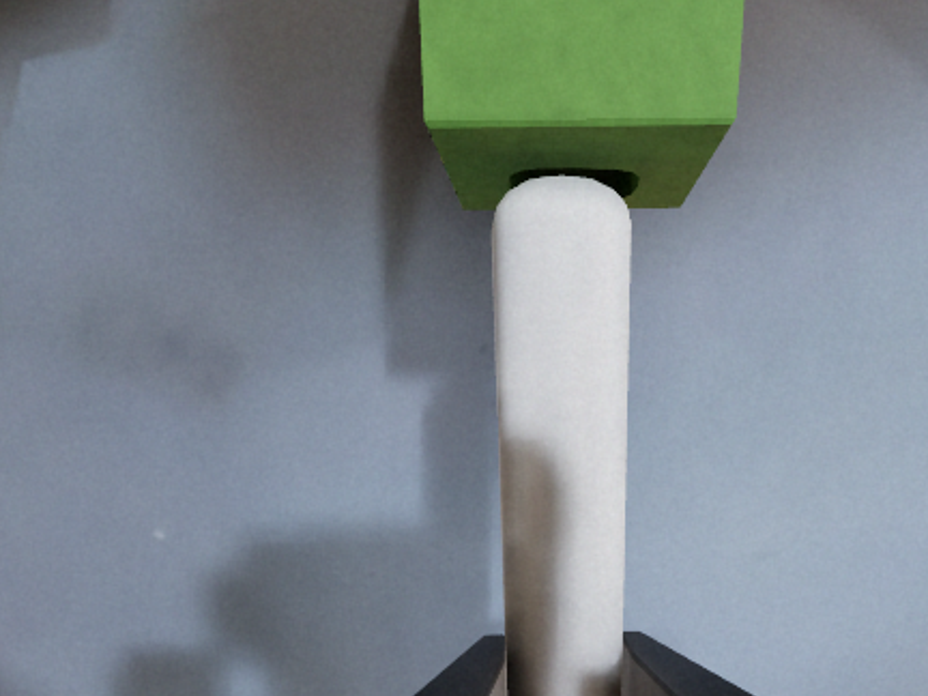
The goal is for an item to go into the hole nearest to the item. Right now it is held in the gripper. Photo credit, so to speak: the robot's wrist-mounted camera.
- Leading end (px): (560, 179)
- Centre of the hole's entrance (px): (572, 185)
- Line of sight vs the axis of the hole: 72°
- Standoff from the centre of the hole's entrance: 2.7 mm
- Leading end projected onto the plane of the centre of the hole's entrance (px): (560, 157)
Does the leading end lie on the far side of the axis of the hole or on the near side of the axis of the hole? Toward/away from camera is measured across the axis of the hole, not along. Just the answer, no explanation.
Near side
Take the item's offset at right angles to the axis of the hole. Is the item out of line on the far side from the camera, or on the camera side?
On the camera side, 11.0 mm.
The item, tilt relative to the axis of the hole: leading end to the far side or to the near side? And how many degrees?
Near side, 1°
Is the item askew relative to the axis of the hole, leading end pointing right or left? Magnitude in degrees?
Left, 1°
